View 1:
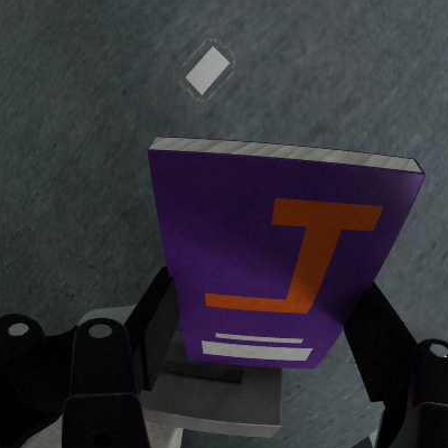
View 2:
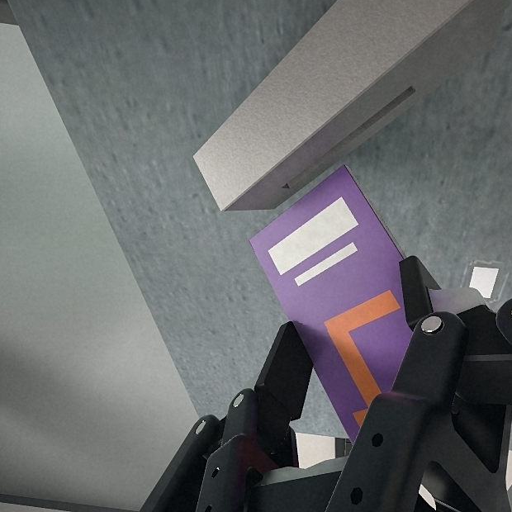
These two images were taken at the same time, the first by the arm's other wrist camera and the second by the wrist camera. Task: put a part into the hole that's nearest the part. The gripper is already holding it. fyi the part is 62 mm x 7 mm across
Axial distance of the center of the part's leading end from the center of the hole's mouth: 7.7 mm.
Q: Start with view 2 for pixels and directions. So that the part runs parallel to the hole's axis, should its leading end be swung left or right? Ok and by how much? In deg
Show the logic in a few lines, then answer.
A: Leading end at [294, 206]
50 mm back along its center line: [346, 299]
If it were straight, that would be at [345, 299]
The difference has a component of 2.2 px right
At about 2.2 px/mm, that's 2.2 / 2.2 = 1.0 mm
Its tail end leans asin(1.0 / 50) = 1° that way, so its leading end points left
Answer: right, 1 degree

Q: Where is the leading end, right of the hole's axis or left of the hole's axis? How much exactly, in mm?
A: left, 31.0 mm

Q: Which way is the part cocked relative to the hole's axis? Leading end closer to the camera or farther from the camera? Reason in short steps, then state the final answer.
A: If it were straight, the part would be seen about 76° from end-on
It's seen about 71° from end-on
Its tail end leans 76 - 71 = 5° closer to the camera, so its leading end points farther from the camera
Answer: farther

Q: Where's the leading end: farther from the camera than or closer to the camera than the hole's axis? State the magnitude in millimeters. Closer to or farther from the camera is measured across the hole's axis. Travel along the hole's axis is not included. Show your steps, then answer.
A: View 2: leading end at [294, 206], hole at [341, 144]
View 1: leading end at [253, 360], hole at [179, 368]
Let g be the gap along the axis, d the offset away from view 2's camera, and s the offset to the right in view 2
s ≈ -31.0 mm
In view 2 it looks 11.6 mm out along the axis: 0.94 g + 0.33 d + 0.04 s = 11.6
In view 1 it looks -1.1 mm out along the axis: 0.4 g + 0.74 d + 0.54 s = -1.1
Solving: g = 7.7 mm, d = 17.0 mm
Answer: farther, 17.0 mm
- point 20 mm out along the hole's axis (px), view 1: [176, 351]
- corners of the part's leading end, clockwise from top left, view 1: [190, 346], [315, 356], [316, 368], [187, 359]
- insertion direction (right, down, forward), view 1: [-0.07, 0.82, 0.56]
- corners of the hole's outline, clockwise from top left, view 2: [280, 188], [413, 83], [415, 91], [289, 188]
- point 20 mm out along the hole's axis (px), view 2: [366, 186]
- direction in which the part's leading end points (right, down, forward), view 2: [-0.47, -0.86, 0.21]
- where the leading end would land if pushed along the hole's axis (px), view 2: [286, 193]
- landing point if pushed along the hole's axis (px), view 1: [251, 366]
